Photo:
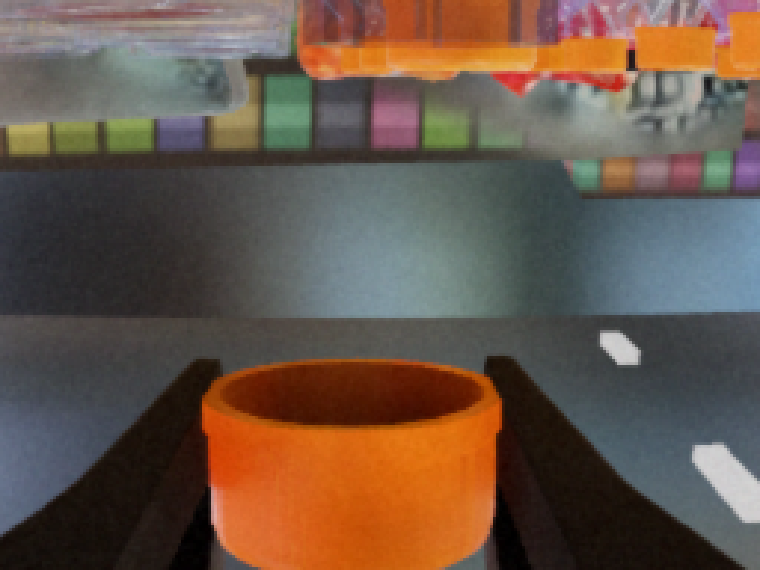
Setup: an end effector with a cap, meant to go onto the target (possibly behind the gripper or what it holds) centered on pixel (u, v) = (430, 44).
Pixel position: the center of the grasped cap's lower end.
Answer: [351, 390]
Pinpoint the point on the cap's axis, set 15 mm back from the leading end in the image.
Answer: [352, 523]
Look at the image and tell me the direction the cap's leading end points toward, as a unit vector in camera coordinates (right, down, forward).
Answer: [-0.01, -1.00, -0.07]
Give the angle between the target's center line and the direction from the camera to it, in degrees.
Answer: 88 degrees
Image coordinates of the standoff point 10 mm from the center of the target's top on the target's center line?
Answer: [429, 141]
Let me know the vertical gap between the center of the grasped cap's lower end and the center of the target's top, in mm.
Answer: 35.8 mm
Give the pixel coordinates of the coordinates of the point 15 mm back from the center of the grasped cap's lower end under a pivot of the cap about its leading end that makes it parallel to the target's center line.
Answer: [352, 519]
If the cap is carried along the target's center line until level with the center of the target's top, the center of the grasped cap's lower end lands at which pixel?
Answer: [350, 43]
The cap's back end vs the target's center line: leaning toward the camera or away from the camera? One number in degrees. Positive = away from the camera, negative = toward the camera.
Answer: -4
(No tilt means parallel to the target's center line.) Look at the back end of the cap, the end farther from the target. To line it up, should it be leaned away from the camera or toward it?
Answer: Away
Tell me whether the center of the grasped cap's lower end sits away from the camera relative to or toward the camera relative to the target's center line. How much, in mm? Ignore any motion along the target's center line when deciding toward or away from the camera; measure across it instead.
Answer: Can't tell exactly from this view: somewhere between 20.0 mm toward and 5.0 mm away. A closer look or another angle would help.
